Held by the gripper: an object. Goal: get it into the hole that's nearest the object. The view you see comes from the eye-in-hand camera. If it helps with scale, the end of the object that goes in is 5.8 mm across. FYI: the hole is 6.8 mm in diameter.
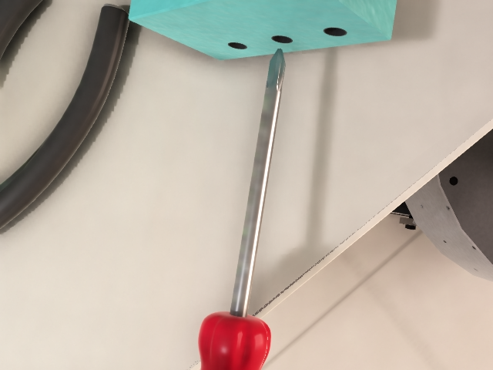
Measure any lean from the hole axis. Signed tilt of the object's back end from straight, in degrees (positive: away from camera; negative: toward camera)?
-5.3°
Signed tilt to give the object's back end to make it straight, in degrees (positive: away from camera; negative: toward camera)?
+5.3°
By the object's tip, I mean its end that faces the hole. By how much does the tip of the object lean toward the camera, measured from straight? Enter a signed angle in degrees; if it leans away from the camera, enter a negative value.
-5.3°
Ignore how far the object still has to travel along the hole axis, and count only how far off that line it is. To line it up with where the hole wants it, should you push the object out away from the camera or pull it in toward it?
Push out
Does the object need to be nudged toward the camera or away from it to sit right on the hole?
Away from it
